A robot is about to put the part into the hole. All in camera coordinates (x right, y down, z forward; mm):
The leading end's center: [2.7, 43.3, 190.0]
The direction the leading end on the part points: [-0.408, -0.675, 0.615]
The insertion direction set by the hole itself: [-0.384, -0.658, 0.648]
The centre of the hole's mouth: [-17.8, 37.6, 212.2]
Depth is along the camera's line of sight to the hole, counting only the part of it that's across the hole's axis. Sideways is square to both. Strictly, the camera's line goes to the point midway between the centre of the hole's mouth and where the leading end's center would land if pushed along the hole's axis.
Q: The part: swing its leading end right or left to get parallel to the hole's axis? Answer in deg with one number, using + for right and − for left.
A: 1

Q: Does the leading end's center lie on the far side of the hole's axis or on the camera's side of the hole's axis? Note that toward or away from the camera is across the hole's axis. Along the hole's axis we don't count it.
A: Camera's side

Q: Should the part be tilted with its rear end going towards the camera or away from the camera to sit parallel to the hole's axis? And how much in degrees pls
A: 2 deg towards

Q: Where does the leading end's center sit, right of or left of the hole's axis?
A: Right
